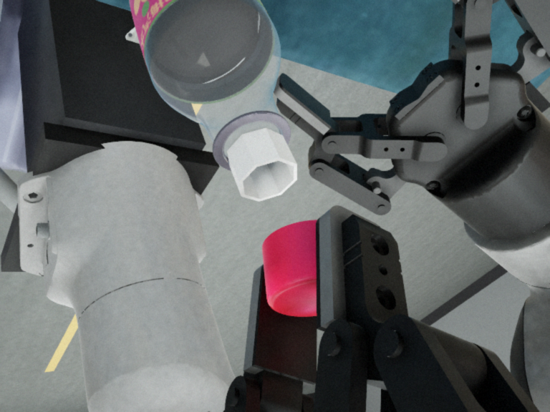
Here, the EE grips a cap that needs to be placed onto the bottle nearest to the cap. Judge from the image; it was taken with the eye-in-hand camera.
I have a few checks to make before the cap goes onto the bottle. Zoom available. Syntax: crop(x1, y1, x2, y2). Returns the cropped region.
crop(150, 100, 440, 390)
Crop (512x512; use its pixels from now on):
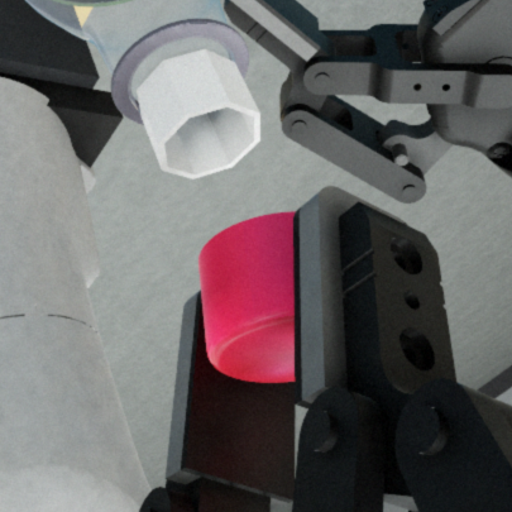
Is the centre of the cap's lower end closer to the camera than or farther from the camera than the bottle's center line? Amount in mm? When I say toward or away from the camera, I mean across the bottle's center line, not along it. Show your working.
Leading end at (279, 255), bottle at (210, 142)
Gap along the axis ≈ 36.1 mm
Pushed straight on, it lands at (214, 112)
Its miss has a component of 25.8 px closer to the camera
Scale that way ≈ 2.87 px/mm
Offset = 25.8 / 2.87 = 9.0 mm
So: Closer, 9.0 mm
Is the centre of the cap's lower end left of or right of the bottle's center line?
Right
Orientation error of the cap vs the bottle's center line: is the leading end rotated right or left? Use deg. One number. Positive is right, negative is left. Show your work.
Leading end at (279, 255)
10 mm back along its center line: (287, 305)
If it were straight, that would be at (300, 301)
The difference has a component of 13.4 px left
At about 5.69 px/mm, that's 13.4 / 5.69 = 2.4 mm
Its tail end leans asin(2.4 / 10) = 14° that way, so its leading end points right
So: 14
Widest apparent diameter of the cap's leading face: 164 px
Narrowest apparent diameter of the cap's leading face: 78 px
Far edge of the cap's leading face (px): (293, 289)
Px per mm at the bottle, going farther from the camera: 2.7
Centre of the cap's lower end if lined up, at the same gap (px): (271, 282)
